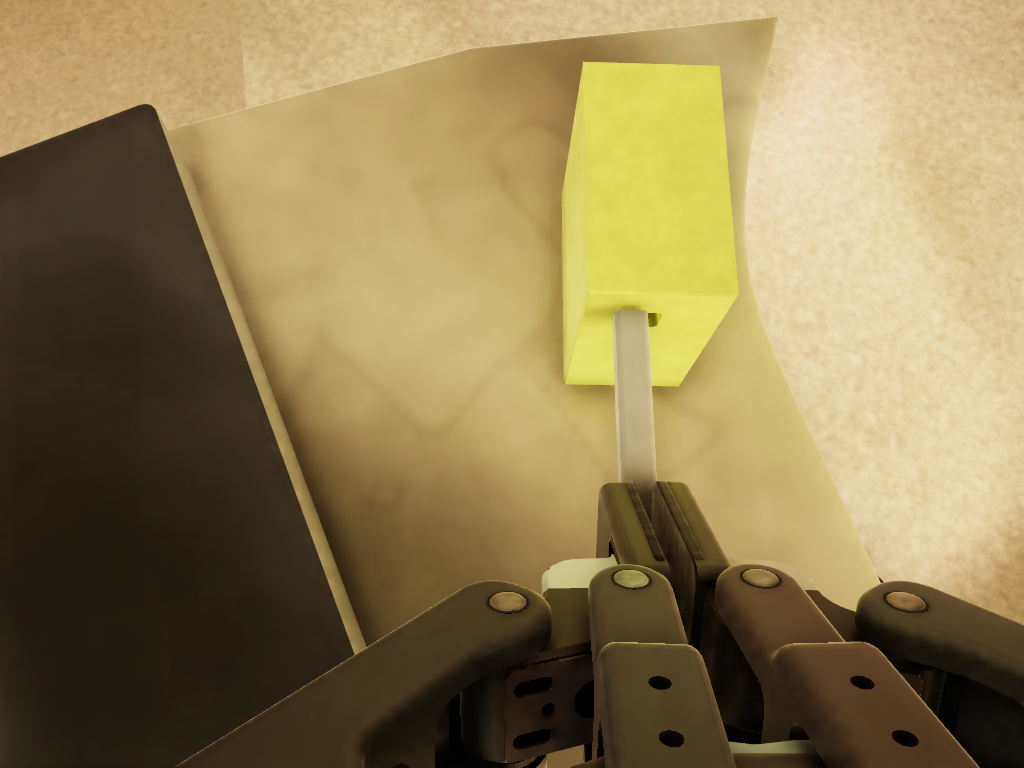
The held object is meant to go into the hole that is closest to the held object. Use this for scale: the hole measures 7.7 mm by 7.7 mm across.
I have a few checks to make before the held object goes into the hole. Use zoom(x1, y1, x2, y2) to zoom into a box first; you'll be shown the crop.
zoom(480, 240, 710, 470)
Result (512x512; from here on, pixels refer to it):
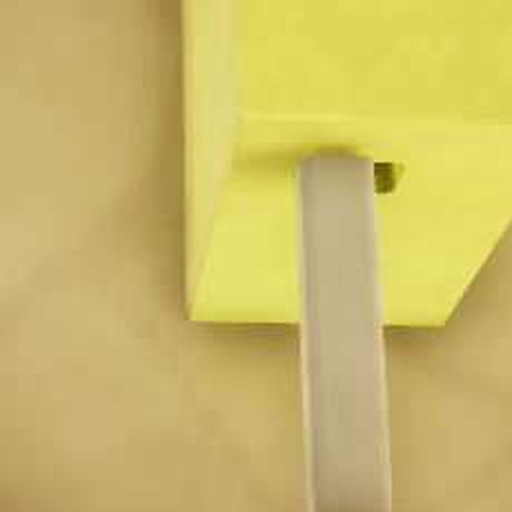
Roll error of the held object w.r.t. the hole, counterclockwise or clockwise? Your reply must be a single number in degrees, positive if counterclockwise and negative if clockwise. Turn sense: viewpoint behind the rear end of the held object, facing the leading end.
+1.6
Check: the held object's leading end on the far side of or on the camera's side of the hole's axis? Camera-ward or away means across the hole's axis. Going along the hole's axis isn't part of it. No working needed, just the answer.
Camera's side
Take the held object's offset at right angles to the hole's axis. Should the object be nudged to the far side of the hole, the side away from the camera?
Yes
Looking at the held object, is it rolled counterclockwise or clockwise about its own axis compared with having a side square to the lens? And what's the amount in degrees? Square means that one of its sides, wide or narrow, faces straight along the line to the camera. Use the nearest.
8.5 degrees clockwise
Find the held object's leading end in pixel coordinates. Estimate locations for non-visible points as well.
(333, 171)
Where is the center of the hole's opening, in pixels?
(361, 178)
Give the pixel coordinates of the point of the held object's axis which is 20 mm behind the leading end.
(342, 368)
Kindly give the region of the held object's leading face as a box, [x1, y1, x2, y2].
[292, 155, 375, 187]
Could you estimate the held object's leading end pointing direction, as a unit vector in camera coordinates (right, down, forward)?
[0.01, -0.94, 0.35]
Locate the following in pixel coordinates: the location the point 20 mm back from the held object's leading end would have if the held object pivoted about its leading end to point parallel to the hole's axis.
(340, 369)
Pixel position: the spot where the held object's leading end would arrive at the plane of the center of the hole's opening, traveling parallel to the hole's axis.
(332, 157)
